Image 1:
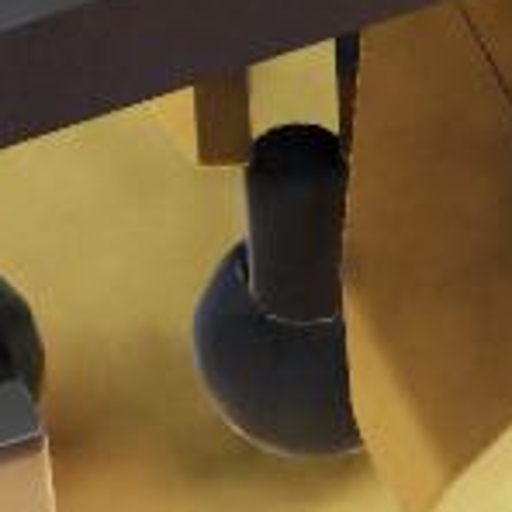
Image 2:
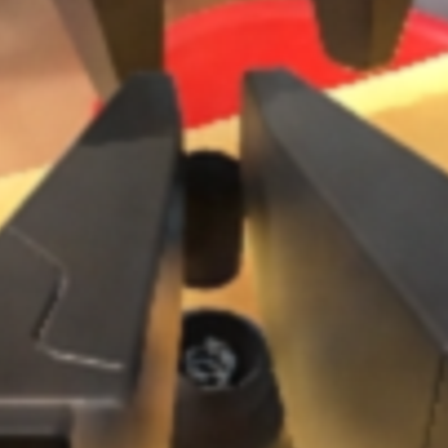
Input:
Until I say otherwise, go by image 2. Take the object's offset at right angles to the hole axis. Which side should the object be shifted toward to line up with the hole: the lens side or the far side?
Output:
the lens side
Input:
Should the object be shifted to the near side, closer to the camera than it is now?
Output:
Yes
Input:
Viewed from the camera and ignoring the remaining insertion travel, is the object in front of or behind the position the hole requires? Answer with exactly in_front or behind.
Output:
behind
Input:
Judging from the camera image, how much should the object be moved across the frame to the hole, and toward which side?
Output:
2 mm toward the right
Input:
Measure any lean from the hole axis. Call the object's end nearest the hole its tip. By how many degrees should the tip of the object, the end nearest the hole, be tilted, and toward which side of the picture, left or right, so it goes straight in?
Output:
5.4° to the left
